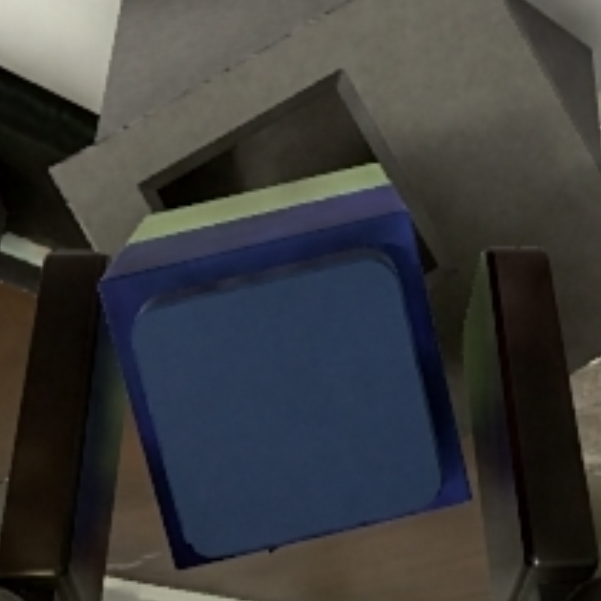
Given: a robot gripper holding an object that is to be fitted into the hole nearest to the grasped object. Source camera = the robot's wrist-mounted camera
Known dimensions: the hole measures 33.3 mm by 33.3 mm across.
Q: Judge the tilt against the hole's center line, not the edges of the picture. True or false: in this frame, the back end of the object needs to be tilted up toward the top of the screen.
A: True

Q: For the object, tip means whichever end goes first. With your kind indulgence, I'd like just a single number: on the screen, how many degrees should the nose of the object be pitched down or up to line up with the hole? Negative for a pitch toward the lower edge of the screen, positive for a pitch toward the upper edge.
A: -10.7°

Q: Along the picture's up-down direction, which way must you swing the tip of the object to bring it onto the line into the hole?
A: Downward

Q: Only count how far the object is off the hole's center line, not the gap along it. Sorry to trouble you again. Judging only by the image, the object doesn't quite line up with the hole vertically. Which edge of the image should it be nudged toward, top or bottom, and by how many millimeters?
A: Top, 10.0 mm

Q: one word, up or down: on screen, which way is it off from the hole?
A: down

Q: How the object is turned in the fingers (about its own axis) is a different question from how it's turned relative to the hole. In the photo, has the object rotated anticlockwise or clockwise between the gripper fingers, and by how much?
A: It has rotated 13.3° anticlockwise between the fingers.

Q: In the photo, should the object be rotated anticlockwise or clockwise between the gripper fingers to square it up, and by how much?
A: It should be rotated 13.3° clockwise between the fingers.

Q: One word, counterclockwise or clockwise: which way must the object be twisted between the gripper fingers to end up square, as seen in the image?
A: clockwise

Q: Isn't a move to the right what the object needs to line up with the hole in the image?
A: Yes

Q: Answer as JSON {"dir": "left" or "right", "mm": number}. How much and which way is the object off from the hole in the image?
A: {"dir": "left", "mm": 1.4}

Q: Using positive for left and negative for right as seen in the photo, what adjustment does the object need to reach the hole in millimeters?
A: -1.4 mm

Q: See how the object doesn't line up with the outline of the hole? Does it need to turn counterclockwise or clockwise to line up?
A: counterclockwise
